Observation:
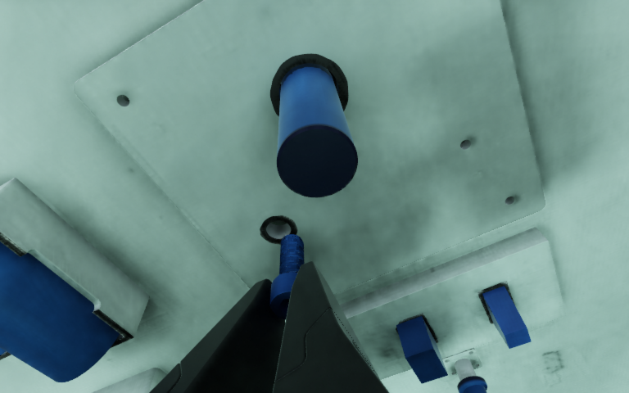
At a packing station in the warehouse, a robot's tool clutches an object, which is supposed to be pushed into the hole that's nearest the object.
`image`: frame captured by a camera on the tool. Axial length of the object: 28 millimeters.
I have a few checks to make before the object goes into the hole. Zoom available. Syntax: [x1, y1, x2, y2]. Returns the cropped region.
[240, 200, 350, 310]
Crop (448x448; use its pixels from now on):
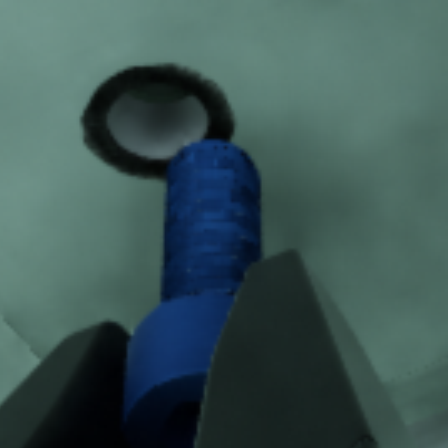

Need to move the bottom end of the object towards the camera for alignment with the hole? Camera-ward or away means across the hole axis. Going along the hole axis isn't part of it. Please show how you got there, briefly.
Leading end at (213, 175), hole at (157, 124)
Gap along the axis ≈ 4.6 mm
Pushed straight in, it lands at (213, 141)
Its miss has a component of 17.0 px away from the camera
Scale that way ≈ 9.08 px/mm
Offset = 17.0 / 9.08 = 1.9 mm
Answer: yes

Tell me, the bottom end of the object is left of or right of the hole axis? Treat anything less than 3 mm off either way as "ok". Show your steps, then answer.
Leading end at (213, 175), hole at (157, 124)
Gap along the axis ≈ 4.6 mm
Pushed straight in, it lands at (213, 141)
Its miss has a component of 55.4 px right
Scale that way ≈ 11.63 px/mm
Offset = 55.4 / 11.63 = 4.8 mm
Answer: right
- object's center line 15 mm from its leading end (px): (212, 302)
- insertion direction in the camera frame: [-0.06, -0.54, 0.84]
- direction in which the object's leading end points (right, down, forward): [-0.04, -0.55, 0.83]
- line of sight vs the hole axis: 38°
